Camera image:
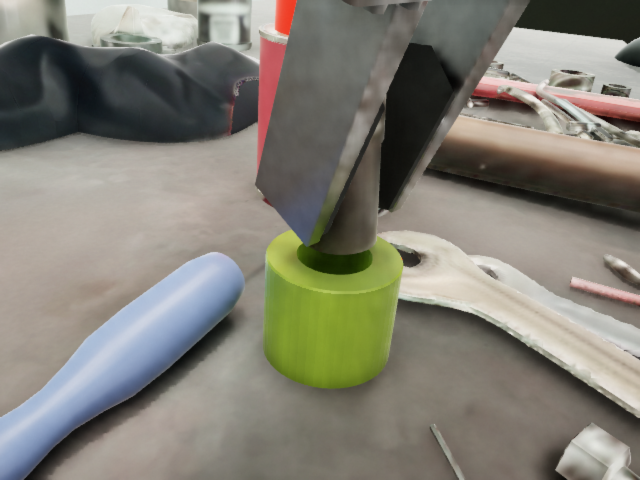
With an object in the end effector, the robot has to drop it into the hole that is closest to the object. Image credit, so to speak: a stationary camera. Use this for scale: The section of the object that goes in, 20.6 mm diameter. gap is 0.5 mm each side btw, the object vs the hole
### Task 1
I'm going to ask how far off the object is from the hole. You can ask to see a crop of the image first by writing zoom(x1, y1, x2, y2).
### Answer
zoom(250, 170, 400, 320)
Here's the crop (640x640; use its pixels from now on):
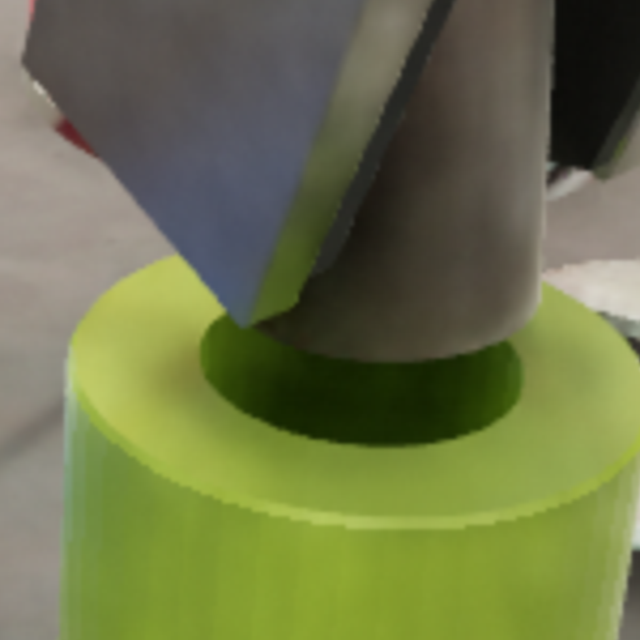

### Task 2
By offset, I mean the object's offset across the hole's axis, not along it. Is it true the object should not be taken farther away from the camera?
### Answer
Yes

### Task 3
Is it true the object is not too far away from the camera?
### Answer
No

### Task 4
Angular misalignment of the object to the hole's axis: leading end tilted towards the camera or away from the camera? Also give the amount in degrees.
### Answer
Towards, 1°

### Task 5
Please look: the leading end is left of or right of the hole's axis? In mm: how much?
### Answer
Right, 1.1 mm

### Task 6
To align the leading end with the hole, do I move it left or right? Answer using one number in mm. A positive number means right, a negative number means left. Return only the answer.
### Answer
-1.1

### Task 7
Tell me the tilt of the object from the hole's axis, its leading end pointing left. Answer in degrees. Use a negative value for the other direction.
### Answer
-4

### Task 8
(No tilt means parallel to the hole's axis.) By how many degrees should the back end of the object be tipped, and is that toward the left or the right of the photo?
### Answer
4°, toward the right.

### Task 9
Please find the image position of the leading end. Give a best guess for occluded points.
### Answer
(385, 290)

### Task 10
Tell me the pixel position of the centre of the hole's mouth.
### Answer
(362, 361)

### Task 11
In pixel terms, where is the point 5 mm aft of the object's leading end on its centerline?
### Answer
(386, 221)

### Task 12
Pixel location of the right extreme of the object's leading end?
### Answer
(541, 294)

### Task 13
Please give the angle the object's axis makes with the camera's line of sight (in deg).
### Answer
64°

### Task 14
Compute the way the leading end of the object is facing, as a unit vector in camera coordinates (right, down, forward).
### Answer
[0.00, 0.90, 0.44]

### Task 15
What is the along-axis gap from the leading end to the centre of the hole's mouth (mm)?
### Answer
3.9 mm

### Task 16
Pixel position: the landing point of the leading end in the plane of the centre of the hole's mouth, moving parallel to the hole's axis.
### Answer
(380, 341)

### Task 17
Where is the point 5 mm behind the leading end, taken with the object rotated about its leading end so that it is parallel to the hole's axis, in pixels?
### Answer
(392, 222)

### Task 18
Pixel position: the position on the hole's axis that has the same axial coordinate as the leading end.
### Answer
(367, 309)
